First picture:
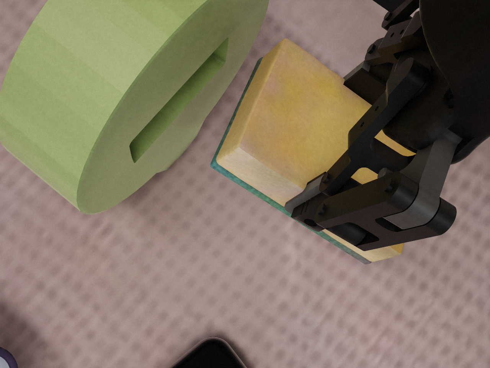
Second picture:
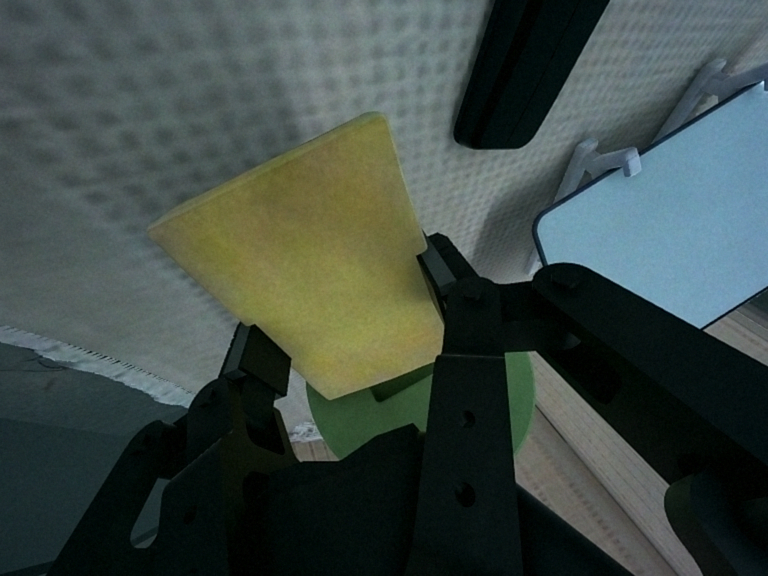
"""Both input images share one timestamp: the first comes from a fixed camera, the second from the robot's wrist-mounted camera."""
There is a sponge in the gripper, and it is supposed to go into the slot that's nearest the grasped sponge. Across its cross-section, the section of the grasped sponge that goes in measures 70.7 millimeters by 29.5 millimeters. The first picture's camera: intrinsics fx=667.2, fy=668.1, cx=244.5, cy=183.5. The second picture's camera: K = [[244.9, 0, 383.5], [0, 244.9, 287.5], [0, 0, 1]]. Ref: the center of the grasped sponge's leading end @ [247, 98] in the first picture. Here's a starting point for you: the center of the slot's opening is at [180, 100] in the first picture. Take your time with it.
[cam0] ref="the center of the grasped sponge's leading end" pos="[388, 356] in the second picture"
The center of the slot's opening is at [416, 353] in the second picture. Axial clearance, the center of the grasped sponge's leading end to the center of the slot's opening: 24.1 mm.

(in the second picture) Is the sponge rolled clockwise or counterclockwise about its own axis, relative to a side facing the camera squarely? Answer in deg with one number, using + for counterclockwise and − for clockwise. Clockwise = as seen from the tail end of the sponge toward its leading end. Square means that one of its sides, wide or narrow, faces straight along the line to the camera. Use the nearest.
-16
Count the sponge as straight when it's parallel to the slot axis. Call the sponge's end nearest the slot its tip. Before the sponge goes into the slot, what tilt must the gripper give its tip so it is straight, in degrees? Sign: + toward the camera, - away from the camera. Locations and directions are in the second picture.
-11°
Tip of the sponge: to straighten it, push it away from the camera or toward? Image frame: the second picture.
Away
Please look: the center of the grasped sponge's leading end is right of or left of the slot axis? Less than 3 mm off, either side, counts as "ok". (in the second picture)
left
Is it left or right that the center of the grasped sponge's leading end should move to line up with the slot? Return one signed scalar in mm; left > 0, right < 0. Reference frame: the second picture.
-16
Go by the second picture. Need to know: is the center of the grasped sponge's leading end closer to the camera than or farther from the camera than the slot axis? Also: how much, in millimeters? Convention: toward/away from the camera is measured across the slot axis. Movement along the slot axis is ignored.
closer, 13 mm
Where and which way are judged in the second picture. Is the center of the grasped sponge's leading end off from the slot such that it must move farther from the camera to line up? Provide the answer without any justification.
yes
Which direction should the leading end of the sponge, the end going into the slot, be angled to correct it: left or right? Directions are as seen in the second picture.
left
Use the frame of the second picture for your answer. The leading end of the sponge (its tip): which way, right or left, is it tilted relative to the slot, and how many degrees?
Right, 22°
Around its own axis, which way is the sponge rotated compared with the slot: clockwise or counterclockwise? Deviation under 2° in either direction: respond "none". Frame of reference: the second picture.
clockwise
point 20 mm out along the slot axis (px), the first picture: [212, 126]
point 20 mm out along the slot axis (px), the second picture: [419, 340]
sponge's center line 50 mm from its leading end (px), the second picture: [345, 288]
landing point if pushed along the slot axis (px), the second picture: [388, 371]
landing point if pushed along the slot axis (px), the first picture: [208, 68]
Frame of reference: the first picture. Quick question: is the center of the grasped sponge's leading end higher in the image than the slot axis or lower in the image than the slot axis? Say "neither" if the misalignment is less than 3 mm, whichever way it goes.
higher
